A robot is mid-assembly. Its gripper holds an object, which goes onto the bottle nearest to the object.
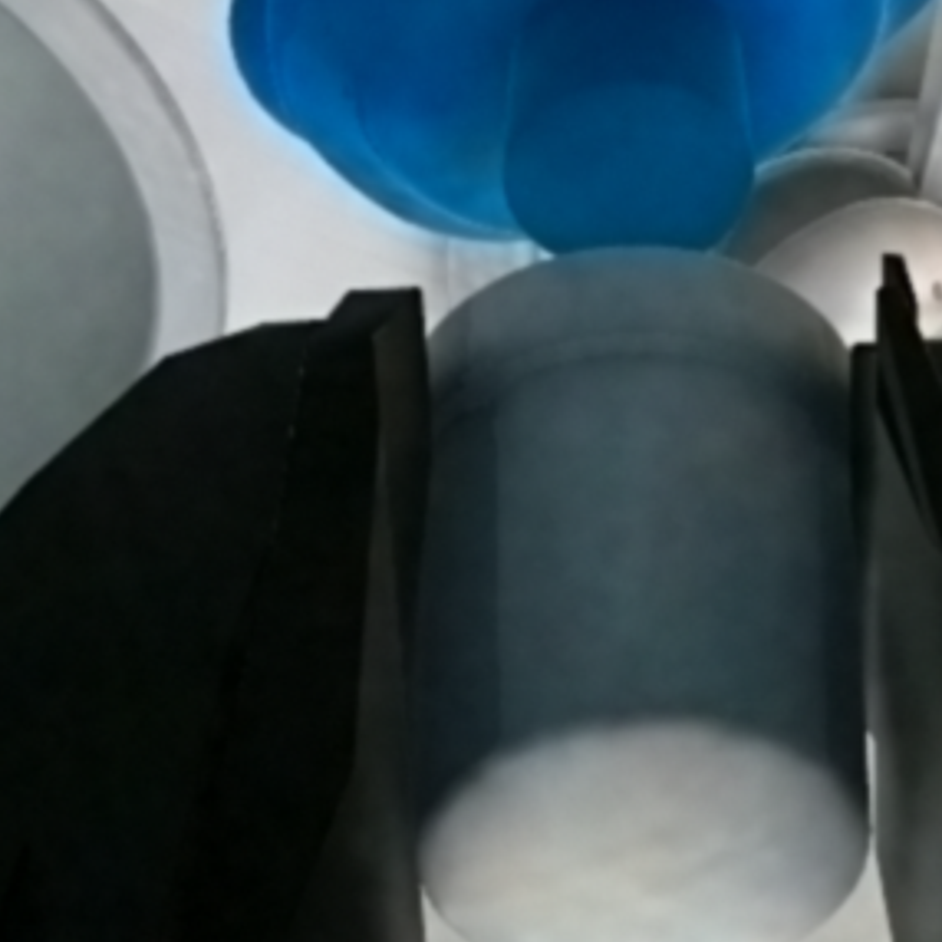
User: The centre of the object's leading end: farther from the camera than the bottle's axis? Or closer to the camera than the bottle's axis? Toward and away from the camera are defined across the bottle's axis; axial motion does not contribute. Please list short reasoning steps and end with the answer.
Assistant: Leading end at (631, 419), bottle at (628, 183)
Gap along the axis ≈ 16.1 mm
Pushed straight on, it lands at (626, 218)
Its miss has a component of 34.4 px farther from the camera
Scale that way ≈ 12.69 px/mm
Offset = 34.4 / 12.69 = 2.7 mm
=> farther

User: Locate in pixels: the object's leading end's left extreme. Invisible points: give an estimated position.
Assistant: (396, 428)

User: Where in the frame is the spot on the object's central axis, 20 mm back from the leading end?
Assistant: (641, 774)

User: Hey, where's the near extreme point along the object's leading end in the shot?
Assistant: (626, 239)

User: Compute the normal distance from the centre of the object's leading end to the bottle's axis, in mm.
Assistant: 2.7 mm
